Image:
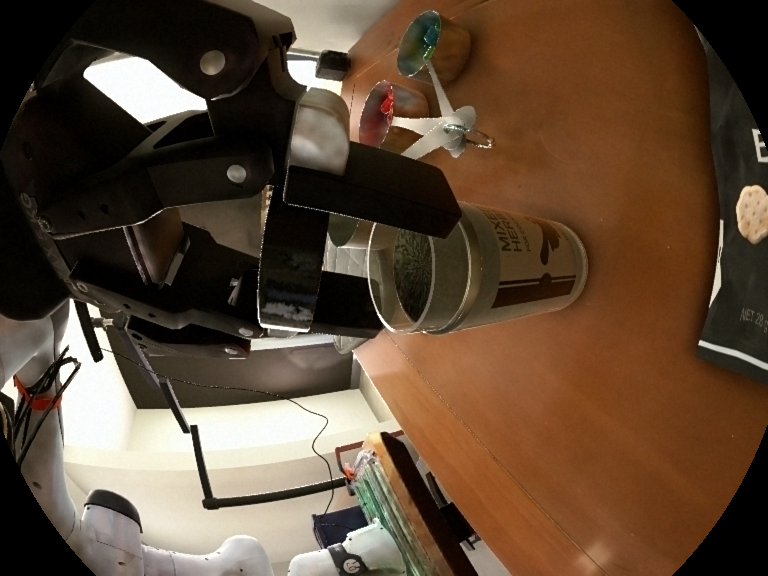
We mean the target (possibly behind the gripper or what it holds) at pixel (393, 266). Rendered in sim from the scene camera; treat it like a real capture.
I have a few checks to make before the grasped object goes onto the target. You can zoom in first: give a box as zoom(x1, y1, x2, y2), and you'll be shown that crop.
zoom(230, 120, 500, 390)
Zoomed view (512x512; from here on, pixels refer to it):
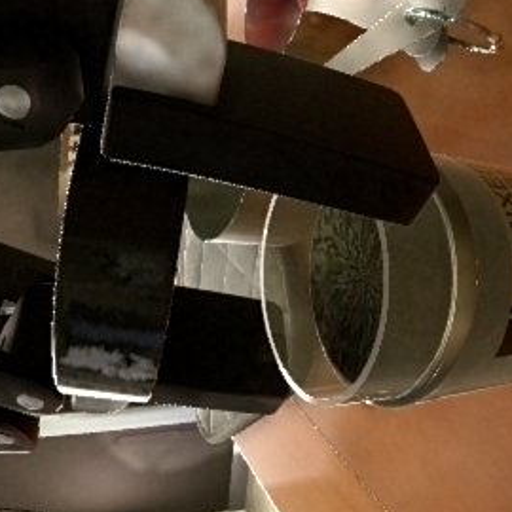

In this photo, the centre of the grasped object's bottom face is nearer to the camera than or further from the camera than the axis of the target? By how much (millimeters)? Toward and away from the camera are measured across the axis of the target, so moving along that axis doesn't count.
further, 2.3 mm

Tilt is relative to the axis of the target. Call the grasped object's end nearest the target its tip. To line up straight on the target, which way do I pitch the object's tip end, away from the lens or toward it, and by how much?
Away from the lens, 8°

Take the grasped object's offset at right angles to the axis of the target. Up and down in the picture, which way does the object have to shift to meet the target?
Down

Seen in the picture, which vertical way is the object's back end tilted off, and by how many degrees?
Up, 9°

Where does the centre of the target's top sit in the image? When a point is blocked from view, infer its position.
x=310, y=277

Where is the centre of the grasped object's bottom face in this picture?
x=163, y=243

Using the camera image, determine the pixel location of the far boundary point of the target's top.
x=259, y=274

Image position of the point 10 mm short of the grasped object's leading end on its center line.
x=93, y=234

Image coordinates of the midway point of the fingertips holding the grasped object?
x=342, y=278

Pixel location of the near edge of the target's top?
x=389, y=282

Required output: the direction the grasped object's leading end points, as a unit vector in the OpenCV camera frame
[0.94, 0.11, 0.33]

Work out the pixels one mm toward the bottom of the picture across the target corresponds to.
6.5

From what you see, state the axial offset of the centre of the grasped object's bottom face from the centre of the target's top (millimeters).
22.5 mm

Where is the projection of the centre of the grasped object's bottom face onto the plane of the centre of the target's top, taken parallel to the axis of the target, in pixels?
x=303, y=244
